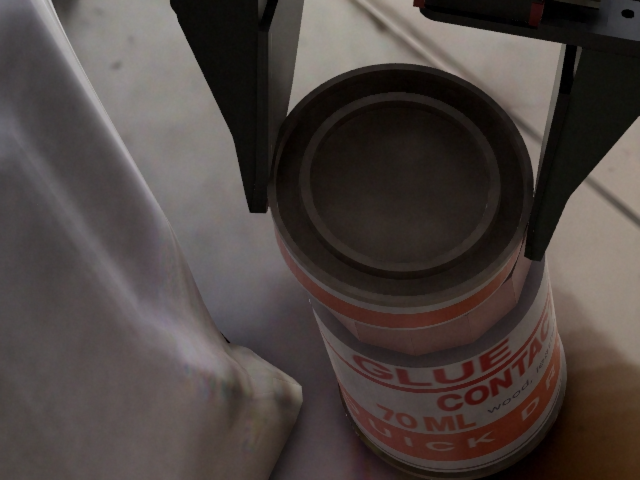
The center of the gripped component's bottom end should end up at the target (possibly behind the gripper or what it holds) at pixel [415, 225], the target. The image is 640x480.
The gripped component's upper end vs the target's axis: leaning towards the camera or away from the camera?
towards
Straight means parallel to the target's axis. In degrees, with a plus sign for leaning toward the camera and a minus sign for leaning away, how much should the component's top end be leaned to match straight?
-3°
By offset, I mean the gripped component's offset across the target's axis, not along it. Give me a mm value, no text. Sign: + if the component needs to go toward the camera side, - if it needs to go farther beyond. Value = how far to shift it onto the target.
1.6
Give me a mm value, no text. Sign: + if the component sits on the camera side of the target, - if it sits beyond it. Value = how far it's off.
-1.6
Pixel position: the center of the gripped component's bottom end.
(398, 214)
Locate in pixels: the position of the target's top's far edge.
(391, 130)
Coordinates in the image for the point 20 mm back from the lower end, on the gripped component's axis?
(400, 180)
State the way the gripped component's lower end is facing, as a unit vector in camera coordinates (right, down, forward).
[0.00, 0.43, 0.90]
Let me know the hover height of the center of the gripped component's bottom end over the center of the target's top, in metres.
0.0057 m
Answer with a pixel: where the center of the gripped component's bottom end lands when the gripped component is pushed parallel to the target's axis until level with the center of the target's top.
(400, 223)
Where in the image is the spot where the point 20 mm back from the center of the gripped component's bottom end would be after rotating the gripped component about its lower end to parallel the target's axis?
(389, 178)
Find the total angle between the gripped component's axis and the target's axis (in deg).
8°
